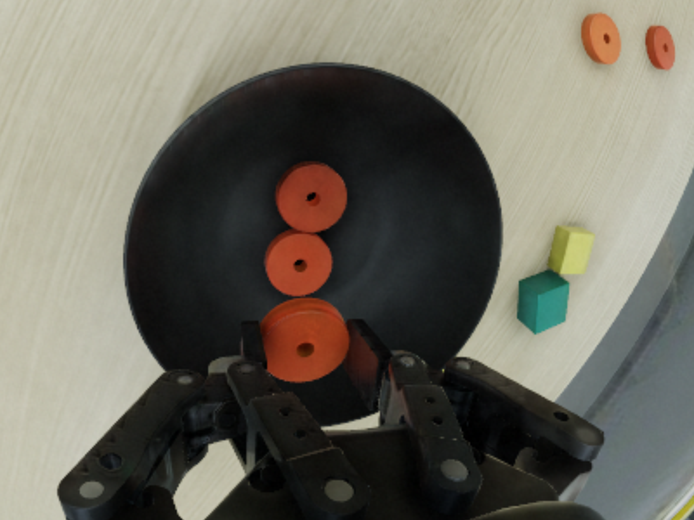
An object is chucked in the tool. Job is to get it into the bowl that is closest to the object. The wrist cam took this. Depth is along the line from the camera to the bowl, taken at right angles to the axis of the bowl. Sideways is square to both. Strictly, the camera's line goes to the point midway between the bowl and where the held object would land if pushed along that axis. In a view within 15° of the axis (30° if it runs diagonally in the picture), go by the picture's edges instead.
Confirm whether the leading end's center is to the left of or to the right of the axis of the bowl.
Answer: left

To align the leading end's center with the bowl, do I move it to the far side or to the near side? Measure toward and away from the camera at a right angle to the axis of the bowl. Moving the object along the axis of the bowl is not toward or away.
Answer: near side

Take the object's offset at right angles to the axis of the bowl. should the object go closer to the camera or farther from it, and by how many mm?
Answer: closer to the camera, 13.4 mm

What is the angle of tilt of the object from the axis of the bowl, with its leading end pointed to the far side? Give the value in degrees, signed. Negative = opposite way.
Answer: -4.6

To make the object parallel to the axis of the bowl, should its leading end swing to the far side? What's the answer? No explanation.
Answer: yes

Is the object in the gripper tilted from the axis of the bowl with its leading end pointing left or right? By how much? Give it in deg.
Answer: 2.5 degrees right

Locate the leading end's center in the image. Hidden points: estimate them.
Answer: (300, 334)

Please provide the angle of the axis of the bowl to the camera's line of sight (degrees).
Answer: 28.5

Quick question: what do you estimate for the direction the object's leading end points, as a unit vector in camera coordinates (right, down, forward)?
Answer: [-0.06, -0.52, 0.85]

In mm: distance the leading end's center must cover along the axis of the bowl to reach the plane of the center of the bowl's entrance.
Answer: 7.9 mm

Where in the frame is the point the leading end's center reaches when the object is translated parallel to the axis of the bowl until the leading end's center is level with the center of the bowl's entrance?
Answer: (297, 324)

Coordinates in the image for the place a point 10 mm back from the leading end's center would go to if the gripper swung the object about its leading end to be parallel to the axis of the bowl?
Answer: (305, 347)
